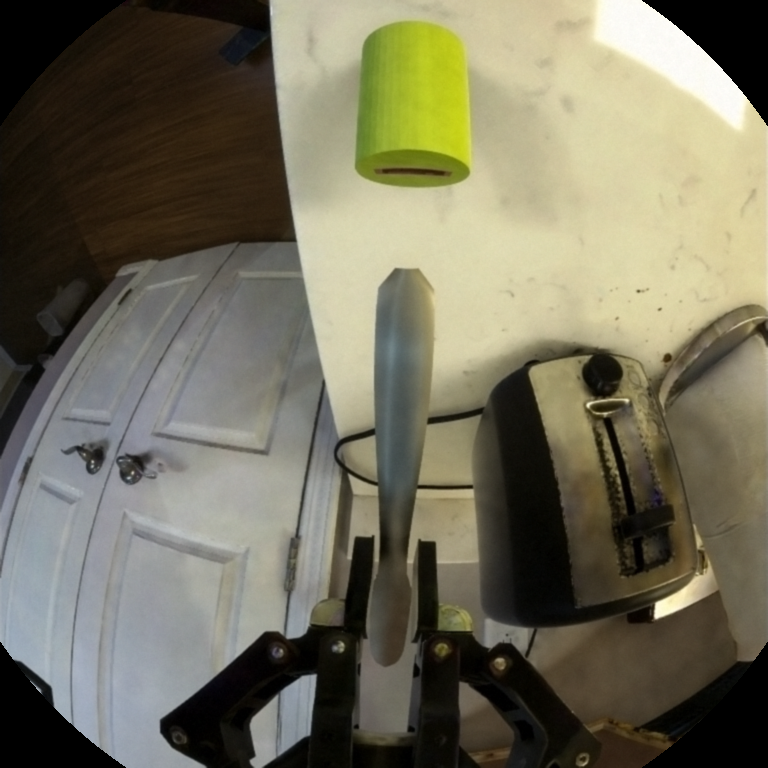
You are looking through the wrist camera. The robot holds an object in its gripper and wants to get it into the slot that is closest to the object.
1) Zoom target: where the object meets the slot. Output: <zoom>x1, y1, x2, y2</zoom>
<zoom>210, 90, 610, 490</zoom>
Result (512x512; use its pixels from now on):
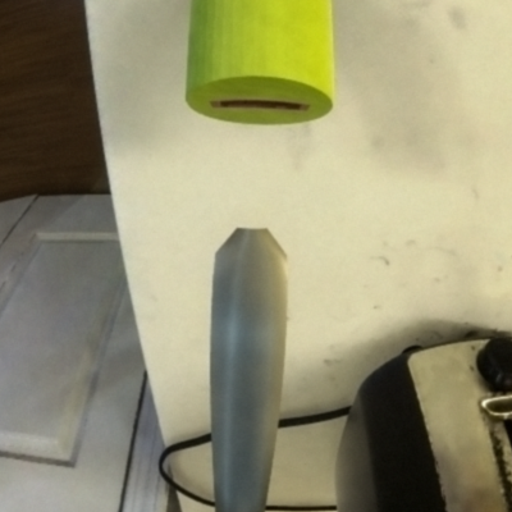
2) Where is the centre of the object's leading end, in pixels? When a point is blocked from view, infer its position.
[252, 227]
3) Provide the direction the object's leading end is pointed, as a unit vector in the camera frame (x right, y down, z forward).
[0.02, -0.96, -0.29]
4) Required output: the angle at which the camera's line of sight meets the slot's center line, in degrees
69
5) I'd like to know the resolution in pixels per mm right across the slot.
4.4
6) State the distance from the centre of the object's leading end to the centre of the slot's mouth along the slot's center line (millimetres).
30
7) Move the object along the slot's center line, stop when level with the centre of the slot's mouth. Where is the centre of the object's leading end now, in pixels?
[255, 100]
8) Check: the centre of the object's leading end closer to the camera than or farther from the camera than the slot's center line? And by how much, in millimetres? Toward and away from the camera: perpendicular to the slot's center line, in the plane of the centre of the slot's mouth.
2 mm closer
